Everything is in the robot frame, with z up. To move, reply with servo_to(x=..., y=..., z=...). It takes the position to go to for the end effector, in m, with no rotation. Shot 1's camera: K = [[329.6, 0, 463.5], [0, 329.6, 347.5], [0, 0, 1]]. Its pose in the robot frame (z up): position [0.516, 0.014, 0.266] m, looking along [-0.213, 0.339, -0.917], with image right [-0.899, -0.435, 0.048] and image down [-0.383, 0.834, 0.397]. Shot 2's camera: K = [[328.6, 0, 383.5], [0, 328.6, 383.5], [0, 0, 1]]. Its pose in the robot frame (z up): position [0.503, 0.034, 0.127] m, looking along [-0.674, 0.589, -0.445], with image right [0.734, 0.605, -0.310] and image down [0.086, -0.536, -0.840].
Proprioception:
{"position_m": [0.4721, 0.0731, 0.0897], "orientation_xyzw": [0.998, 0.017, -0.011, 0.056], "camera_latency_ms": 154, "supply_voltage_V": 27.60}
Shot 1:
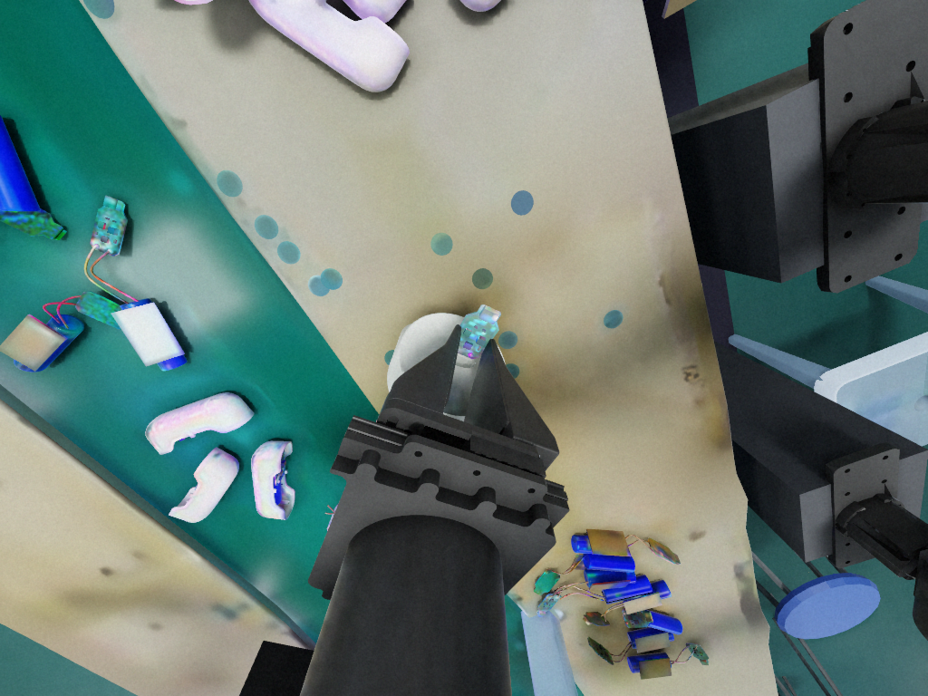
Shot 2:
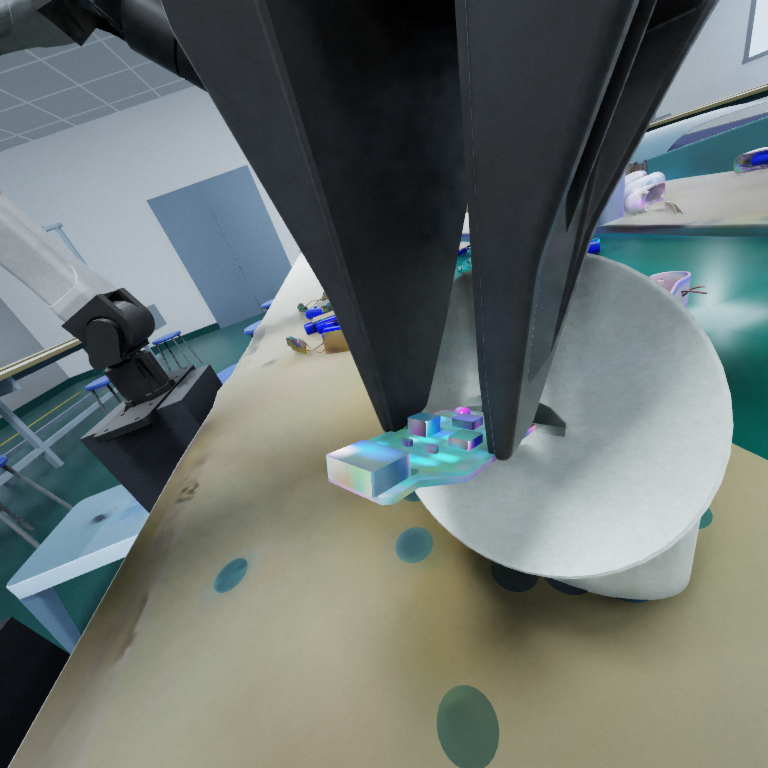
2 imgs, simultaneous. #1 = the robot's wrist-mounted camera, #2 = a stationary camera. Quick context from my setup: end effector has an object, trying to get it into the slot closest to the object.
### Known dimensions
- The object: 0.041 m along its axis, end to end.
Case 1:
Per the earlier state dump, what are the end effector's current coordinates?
[0.4721, 0.0731, 0.0897]
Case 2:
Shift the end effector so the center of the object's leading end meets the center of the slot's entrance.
servo_to(x=0.4725, y=0.0793, z=0.0860)
